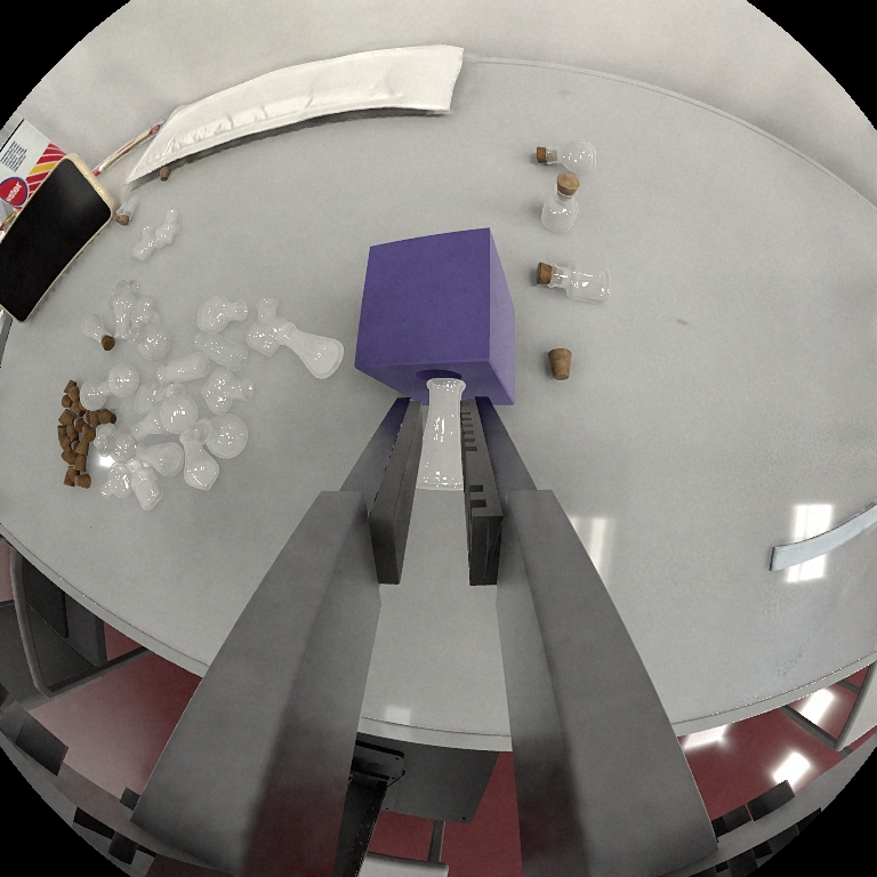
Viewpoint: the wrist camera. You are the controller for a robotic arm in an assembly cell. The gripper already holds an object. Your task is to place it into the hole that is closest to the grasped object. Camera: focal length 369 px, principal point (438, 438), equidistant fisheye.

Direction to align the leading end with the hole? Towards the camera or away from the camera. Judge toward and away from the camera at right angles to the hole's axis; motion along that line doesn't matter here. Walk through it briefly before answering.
Leading end at (446, 381), hole at (438, 376)
Gap along the axis ≈ 0.3 mm
Pushed straight in, it lands at (446, 380)
Its miss has a component of 4.0 px away from the camera
Scale that way ≈ 0.99 px/mm
Offset = 4.0 / 0.99 = 4.0 mm
Answer: towards
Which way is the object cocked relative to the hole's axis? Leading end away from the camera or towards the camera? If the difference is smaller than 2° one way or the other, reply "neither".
neither
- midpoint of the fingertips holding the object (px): (442, 420)
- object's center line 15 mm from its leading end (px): (443, 437)
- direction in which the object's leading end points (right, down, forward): [0.05, -0.99, 0.10]
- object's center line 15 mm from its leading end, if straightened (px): (443, 437)
